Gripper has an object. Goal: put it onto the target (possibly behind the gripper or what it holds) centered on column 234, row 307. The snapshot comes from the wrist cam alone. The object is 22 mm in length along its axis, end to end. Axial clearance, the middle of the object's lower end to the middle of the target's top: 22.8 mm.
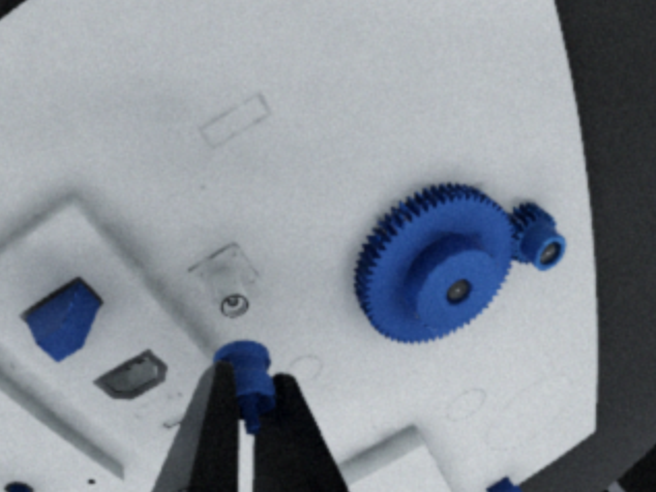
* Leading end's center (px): (240, 357)
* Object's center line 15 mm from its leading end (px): (249, 405)
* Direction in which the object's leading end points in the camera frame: [-0.17, -0.64, 0.75]
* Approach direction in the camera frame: [-0.25, -0.50, 0.83]
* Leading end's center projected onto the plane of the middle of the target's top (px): (224, 304)
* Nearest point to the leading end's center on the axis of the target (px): (252, 359)
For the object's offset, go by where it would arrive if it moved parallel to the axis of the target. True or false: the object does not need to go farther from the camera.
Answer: False
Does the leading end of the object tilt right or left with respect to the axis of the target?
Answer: Right
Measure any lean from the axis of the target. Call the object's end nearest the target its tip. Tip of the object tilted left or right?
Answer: Right
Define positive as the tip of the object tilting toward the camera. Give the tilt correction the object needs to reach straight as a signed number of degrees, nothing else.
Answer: -8.0
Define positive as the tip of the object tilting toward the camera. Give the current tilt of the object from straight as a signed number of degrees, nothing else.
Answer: 8.0
